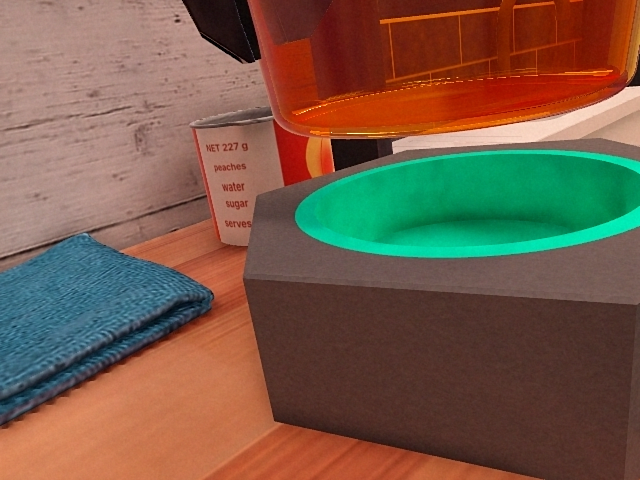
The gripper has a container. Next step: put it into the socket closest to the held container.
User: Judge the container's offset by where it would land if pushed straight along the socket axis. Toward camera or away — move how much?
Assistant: 11 mm away from the camera.

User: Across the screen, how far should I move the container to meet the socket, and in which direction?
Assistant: 5 mm to the right

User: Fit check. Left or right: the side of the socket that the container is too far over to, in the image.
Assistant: Left
